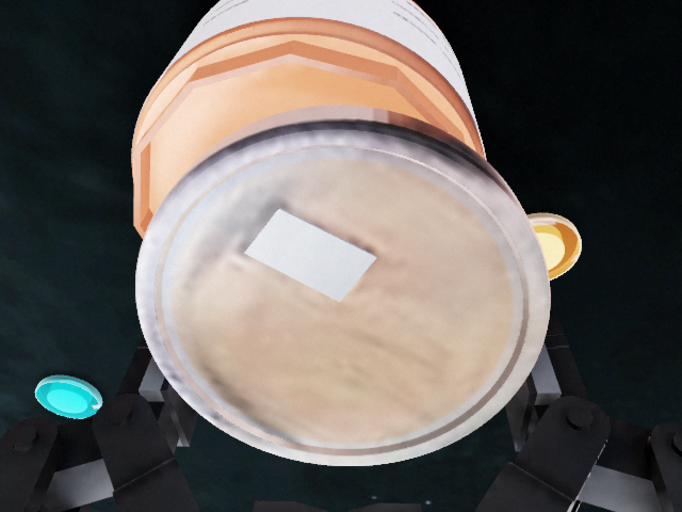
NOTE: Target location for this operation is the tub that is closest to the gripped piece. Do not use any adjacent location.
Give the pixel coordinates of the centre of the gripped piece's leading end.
x=341, y=296
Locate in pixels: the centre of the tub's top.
x=304, y=226
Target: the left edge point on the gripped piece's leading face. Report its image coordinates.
x=151, y=274
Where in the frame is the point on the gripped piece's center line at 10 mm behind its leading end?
x=339, y=323
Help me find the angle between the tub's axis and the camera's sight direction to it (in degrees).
38°
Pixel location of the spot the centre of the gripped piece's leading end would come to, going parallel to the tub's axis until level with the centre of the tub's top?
x=343, y=264
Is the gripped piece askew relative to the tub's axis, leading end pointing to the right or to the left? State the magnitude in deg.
Right, 2°
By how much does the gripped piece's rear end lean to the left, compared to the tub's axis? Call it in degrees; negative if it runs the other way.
2
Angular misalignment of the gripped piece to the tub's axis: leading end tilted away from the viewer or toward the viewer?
Away
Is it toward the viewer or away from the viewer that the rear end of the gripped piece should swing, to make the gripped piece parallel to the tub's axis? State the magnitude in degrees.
Away, 11°
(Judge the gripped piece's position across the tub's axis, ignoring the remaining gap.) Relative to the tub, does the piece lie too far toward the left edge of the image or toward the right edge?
It lies too far toward the right edge.
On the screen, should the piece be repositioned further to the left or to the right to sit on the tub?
It should be repositioned further to the left.
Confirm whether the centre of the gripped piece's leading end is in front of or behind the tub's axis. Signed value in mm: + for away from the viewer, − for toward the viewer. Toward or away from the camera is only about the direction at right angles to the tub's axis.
10
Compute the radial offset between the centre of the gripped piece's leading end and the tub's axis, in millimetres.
14 mm
